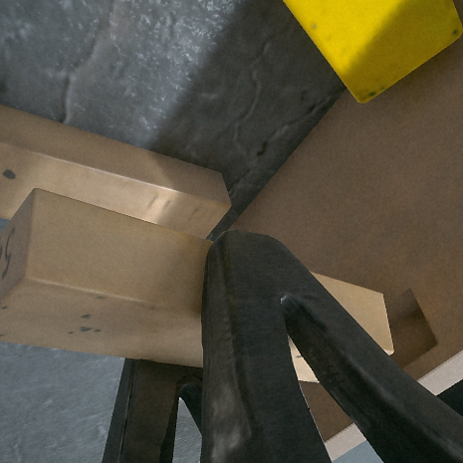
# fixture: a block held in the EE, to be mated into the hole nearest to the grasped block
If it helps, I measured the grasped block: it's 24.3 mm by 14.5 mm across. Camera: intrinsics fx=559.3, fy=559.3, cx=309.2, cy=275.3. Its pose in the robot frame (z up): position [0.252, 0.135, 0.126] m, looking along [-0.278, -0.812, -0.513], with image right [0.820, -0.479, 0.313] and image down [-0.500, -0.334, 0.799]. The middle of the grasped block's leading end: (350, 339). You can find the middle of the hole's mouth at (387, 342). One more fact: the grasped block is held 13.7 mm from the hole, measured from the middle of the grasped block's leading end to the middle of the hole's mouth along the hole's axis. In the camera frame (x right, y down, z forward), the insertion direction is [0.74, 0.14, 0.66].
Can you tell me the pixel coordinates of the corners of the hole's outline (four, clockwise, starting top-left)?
(343, 340), (410, 286), (438, 343), (364, 395)
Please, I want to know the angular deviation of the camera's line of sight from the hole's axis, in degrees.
40°
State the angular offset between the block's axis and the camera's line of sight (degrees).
44°
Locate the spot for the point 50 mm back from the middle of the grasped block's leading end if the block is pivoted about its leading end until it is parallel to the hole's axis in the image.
(152, 322)
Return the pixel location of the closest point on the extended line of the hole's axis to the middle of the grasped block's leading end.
(349, 338)
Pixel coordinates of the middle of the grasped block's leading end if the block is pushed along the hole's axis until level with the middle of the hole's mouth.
(388, 342)
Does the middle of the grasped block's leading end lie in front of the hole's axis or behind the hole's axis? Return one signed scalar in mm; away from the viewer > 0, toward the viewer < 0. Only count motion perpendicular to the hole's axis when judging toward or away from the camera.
-0.3
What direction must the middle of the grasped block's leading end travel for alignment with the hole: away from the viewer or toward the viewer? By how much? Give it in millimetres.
Away, 0.3 mm
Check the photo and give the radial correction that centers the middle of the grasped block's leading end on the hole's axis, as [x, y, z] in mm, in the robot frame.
[-0.1, -0.1, -0.3]
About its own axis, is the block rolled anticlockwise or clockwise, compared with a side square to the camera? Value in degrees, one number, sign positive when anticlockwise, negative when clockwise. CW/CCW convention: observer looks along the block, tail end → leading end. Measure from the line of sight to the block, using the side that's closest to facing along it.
27
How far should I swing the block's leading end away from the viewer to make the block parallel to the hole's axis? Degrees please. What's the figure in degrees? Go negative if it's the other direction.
0
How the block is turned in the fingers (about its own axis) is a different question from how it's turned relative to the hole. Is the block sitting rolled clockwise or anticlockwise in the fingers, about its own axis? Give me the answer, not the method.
Clockwise
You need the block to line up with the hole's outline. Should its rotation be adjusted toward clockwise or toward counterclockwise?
It should be adjusted toward counterclockwise.
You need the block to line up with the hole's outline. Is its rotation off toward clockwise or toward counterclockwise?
It's off toward clockwise.
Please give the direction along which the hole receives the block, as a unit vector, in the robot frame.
[0.35, -0.94, 0.00]
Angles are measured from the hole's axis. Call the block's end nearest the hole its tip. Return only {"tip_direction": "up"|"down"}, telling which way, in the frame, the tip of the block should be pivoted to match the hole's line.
{"tip_direction": "up"}
